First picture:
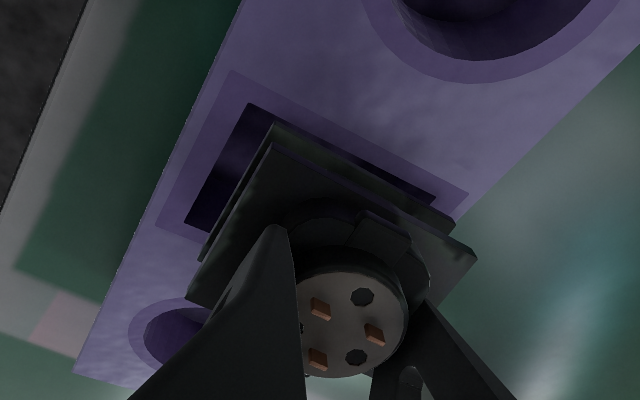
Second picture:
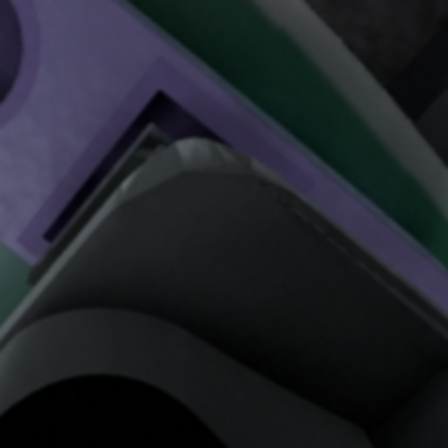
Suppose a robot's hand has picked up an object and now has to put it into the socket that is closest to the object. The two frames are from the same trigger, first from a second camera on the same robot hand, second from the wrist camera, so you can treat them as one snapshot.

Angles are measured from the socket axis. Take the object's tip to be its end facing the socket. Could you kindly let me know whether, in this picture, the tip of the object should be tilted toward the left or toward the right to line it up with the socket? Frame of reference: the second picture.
The tip should be tilted toward the right.
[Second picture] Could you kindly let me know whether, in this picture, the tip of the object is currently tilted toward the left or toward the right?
The tip is tilted toward the left.
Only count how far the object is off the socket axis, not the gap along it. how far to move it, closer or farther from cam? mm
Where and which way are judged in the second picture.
closer, 5.3 mm
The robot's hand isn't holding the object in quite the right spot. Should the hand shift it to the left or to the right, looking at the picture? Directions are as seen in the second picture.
It should shift it to the right.
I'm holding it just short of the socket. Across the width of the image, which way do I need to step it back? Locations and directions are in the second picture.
To the right.
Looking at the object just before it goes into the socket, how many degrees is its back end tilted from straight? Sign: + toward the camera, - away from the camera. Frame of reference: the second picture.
-3°
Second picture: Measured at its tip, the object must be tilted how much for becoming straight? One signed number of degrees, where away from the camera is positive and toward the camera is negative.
+3°
